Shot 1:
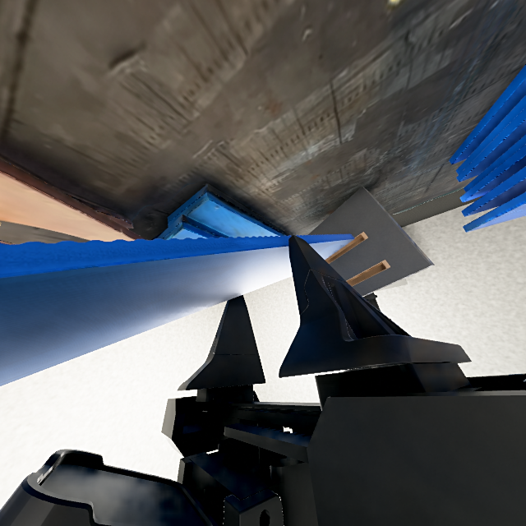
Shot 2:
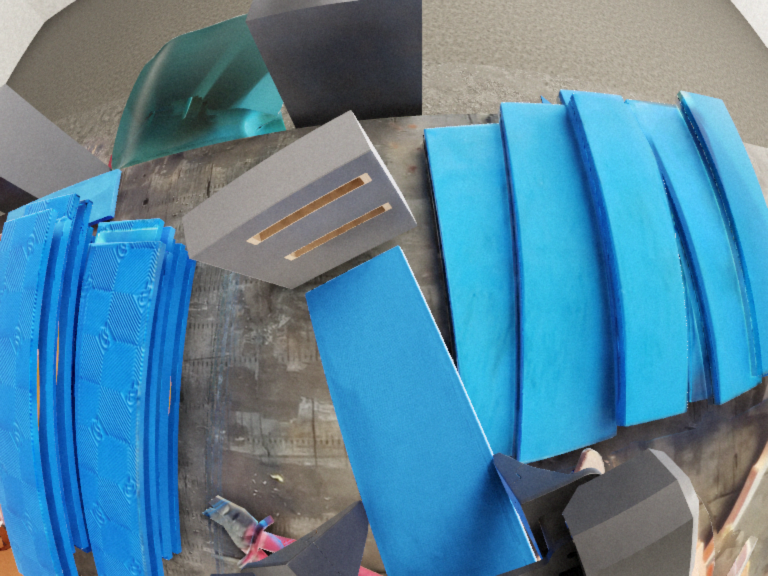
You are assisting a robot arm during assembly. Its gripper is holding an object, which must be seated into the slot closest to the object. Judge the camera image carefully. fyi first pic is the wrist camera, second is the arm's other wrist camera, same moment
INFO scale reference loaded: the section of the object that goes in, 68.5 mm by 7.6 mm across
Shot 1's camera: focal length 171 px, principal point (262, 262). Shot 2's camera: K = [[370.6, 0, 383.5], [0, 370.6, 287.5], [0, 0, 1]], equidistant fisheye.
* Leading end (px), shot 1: (330, 252)
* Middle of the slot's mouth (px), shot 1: (340, 252)
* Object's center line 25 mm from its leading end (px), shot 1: (322, 254)
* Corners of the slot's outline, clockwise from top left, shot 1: (320, 262), (360, 234), (364, 239), (323, 267)
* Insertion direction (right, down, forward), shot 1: [0.75, 0.01, 0.66]
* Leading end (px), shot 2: (352, 270)
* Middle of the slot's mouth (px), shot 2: (336, 232)
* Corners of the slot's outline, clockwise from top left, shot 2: (289, 254), (382, 205), (385, 210), (296, 257)
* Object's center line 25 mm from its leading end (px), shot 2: (364, 305)
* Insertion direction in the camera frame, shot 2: [-0.38, -0.90, 0.24]
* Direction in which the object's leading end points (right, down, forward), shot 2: [-0.32, -0.85, 0.41]
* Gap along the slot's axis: 29.2 mm
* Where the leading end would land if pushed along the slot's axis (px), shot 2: (336, 231)
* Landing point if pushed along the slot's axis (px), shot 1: (340, 253)
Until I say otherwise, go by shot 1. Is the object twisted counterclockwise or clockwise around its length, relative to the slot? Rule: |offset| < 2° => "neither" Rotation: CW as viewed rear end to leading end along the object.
neither
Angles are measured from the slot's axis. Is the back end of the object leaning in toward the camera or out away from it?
toward
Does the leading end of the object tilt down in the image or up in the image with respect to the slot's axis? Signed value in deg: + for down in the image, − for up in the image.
-8
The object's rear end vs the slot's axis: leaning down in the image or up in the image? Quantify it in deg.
8° down
